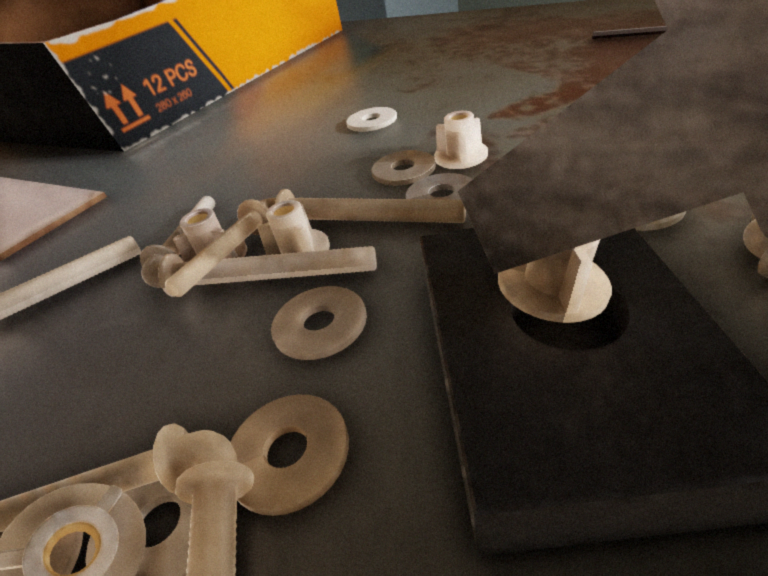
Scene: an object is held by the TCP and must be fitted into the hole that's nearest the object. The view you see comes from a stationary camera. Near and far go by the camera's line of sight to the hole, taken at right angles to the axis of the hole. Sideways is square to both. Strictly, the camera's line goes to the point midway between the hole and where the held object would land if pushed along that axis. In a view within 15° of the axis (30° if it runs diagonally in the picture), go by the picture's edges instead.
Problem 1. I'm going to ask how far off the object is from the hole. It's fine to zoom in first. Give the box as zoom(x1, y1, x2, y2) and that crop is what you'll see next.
zoom(410, 120, 720, 430)
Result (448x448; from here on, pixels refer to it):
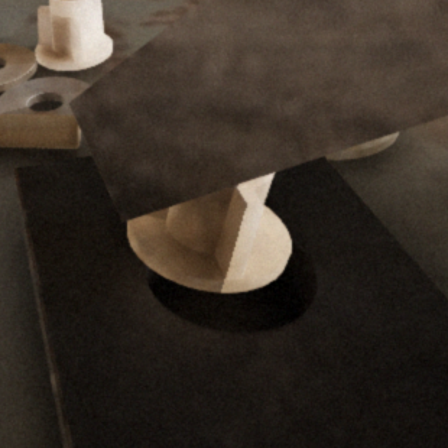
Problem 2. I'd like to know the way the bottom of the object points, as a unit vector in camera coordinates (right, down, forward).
[0.02, 0.75, 0.66]
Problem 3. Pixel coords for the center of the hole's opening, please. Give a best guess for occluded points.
(228, 272)
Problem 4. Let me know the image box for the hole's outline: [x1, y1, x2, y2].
[145, 221, 317, 332]
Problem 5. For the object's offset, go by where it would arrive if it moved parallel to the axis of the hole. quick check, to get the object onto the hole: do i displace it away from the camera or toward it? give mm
toward the camera, 2.3 mm
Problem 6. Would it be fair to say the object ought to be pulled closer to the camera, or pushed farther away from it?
pulled
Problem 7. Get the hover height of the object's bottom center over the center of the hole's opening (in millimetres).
4.1 mm
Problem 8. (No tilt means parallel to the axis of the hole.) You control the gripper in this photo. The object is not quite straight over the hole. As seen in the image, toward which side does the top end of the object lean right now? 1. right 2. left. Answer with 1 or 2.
1
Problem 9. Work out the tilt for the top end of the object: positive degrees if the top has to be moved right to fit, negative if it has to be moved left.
-7.7°
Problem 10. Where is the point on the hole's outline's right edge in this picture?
(317, 282)
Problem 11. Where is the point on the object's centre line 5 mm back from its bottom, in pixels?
(212, 214)
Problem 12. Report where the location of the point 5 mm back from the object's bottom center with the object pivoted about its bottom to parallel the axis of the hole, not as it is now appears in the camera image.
(207, 214)
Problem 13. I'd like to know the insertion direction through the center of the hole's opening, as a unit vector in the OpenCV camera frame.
[0.17, 0.75, 0.64]
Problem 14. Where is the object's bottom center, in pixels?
(204, 239)
